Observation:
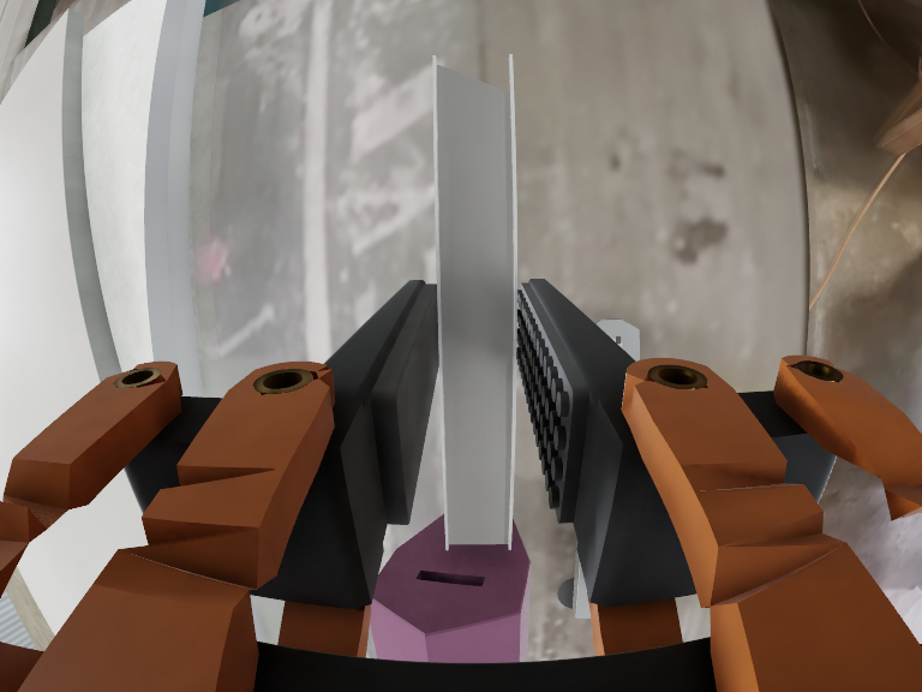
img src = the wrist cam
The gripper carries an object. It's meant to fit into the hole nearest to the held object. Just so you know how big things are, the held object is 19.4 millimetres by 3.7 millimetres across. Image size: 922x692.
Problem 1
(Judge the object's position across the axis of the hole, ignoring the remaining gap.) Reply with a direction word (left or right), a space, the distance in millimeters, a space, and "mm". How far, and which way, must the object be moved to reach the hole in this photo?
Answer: left 9 mm
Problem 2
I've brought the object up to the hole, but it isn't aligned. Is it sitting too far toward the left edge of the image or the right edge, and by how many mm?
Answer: The right edge, 9 mm
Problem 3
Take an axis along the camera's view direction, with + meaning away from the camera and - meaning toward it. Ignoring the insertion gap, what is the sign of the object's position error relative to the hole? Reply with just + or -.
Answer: +
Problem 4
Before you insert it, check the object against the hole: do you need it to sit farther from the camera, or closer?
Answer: Closer
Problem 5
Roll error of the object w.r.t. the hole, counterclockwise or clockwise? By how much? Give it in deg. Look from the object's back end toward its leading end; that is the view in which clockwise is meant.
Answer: Counterclockwise, 11.6°
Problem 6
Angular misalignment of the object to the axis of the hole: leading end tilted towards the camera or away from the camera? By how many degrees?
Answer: Away, 6.1°
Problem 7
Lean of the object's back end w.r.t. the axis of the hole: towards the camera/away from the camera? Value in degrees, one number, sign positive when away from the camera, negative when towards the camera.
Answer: -6.1
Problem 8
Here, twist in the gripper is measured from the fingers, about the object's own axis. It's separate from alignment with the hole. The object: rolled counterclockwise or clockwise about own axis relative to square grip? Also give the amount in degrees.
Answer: Counterclockwise, 0.1°
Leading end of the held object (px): (478, 546)
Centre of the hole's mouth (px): (450, 578)
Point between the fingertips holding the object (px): (477, 324)
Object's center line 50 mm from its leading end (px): (478, 391)
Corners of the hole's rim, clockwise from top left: (420, 570), (485, 576), (482, 586), (415, 579)
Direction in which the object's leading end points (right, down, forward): [0.02, 0.97, 0.23]
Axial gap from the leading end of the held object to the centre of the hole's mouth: 10 mm
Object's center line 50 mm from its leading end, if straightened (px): (471, 385)
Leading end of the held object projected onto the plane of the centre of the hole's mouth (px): (479, 573)
